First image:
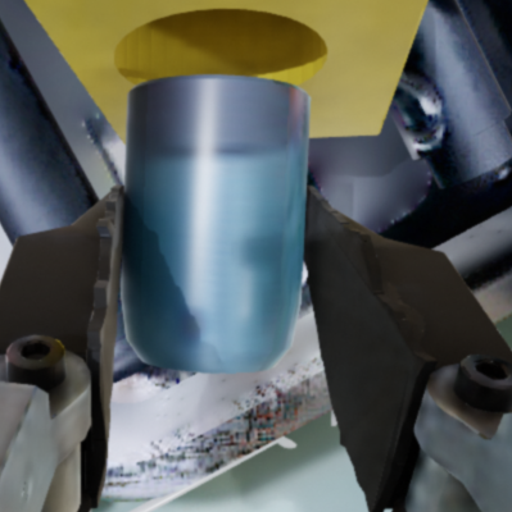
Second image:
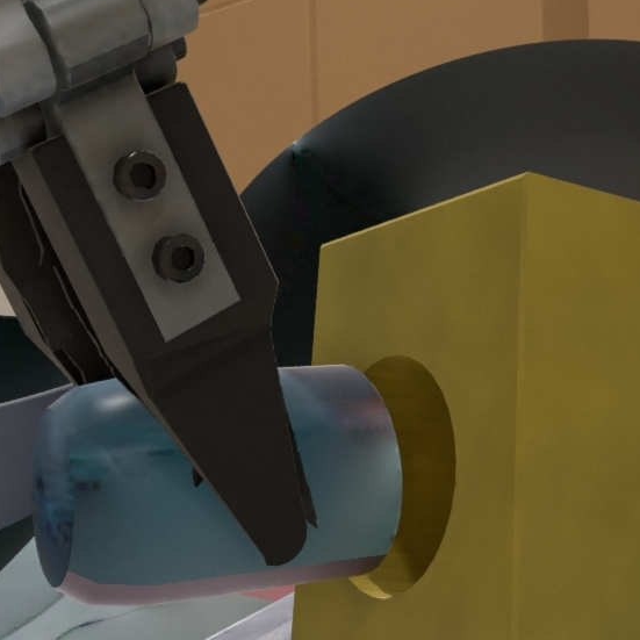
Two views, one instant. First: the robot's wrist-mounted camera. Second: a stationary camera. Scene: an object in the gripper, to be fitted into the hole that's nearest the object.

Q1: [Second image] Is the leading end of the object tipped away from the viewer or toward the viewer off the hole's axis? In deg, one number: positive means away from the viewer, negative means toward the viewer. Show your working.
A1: If it were straight, the object would be seen about 59° from end-on
It's seen about 62° from end-on
Its rear end leans 62 - 59 = 3° away from the viewer, so its leading end points toward the viewer
Final answer: -3
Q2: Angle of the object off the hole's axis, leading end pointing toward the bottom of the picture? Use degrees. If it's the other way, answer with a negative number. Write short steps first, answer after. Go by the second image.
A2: Leading end at (351, 467)
30 mm back along its center line: (156, 486)
If it were straight, that would be at (162, 445)
The difference has a component of 41.6 px toward the bottom of the picture
At about 7.62 px/mm, that's 41.6 / 7.62 = 5.5 mm
Its rear end leans asin(5.5 / 30) = 11° that way, so its leading end points toward the top of the picture
Final answer: -11
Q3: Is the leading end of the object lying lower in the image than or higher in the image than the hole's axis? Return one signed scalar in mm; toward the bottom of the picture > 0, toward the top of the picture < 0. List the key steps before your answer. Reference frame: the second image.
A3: Leading end at (351, 467), hole at (385, 473)
Gap along the axis ≈ 5.8 mm
Pushed straight in, it lands at (384, 471)
Its miss has a component of 1.7 px toward the top of the picture
Scale that way ≈ 6.9 px/mm
Offset = 1.7 / 6.9 = 0.2 mm
Final answer: -0.2
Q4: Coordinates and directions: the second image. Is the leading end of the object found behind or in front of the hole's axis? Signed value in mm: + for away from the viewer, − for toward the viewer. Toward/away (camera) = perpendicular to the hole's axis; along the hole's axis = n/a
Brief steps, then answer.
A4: The second image: leading end at (351, 467), hole at (385, 473)
The first image: leading end at (218, 94), hole at (219, 61)
Let g be the gap along the axis, d the offset away from the second image's camera, and s the offset downward in the second image
s ≈ -0.2 mm
In the second image it looks 5.0 mm out along the axis: 0.84 g + 0.54 d = 5.0
In the first image it looks -0.2 mm across the axis (right is positive): -1.0 d + 0.02 s = -0.2
Solving: g = 5.8 mm, d = 0.2 mm
Final answer: 0.2
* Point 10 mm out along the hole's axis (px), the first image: (219, 119)
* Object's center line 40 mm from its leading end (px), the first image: (208, 335)
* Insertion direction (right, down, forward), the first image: [0.01, -0.99, 0.13]
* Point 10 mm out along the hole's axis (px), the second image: (327, 466)
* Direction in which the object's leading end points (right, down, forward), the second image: [0.90, 0.02, 0.43]
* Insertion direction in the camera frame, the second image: [0.88, 0.20, 0.44]
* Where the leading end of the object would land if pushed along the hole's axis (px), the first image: (218, 60)
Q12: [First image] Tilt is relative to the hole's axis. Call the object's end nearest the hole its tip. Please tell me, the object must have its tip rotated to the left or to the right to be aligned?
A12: To the left.
